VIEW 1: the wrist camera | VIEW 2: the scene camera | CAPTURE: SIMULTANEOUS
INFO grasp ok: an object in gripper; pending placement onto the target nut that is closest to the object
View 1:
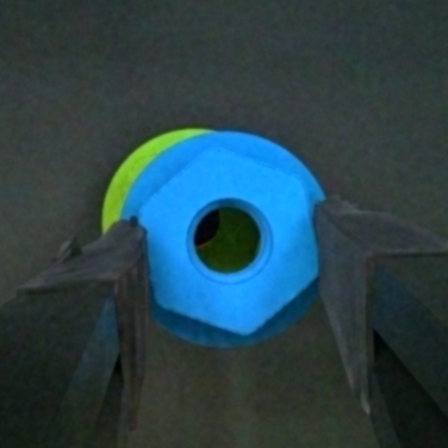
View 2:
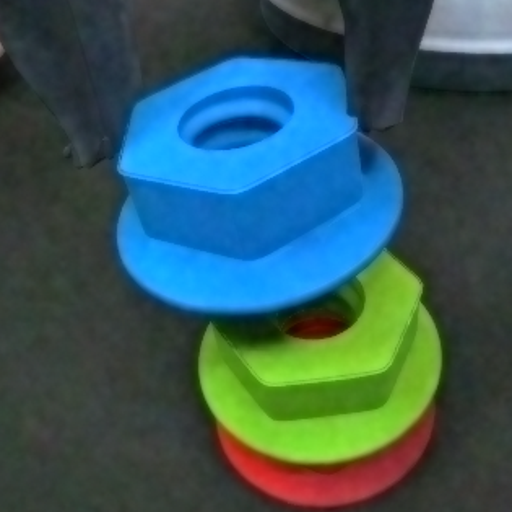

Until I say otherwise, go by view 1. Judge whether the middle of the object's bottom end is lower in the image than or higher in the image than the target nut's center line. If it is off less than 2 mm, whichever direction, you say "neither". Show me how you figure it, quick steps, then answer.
Leading end at x=225, y=239, target nut at x=190, y=219
Gap along the axis ≈ 11.6 mm
Pushed straight on, it lands at x=227, y=240
Its miss has a component of 21.1 px toward the bottom of the picture
Scale that way ≈ 5.83 px/mm
Offset = 21.1 / 5.83 = 3.6 mm
Final answer: lower

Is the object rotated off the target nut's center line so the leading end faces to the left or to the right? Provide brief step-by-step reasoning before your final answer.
Leading end at x=225, y=239
10 mm back along its center line: x=228, y=240
If it were straight, that would be at x=223, y=238
The difference has a component of 5.2 px to the right
At about 6.71 px/mm, that's 5.2 / 6.71 = 0.8 mm
Its back end leans asin(0.8 / 10) = 5° that way, so its leading end points to the left
Final answer: left

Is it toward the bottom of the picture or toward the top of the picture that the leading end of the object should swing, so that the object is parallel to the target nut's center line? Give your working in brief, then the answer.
Leading end at x=225, y=239
10 mm back along its center line: x=228, y=240
If it were straight, that would be at x=223, y=238
The difference has a component of 2.5 px toward the bottom of the picture
At about 6.7 px/mm, that's 2.5 / 6.7 = 0.4 mm
Its back end leans asin(0.4 / 10) = 2° that way, so its leading end points toward the top of the picture
Final answer: down
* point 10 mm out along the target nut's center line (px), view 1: x=186, y=217
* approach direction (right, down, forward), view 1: [0.09, 0.02, 1.00]
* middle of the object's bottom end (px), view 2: x=258, y=208
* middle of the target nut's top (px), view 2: x=314, y=297
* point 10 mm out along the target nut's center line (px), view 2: x=309, y=241
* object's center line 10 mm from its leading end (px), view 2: x=240, y=138
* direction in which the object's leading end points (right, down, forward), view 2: [0.18, 0.74, 0.64]
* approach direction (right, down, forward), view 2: [0.11, 0.72, 0.69]
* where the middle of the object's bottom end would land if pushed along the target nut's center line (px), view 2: x=268, y=274

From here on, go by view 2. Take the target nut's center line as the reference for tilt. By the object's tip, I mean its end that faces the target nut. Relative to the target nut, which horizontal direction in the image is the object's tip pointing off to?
Right
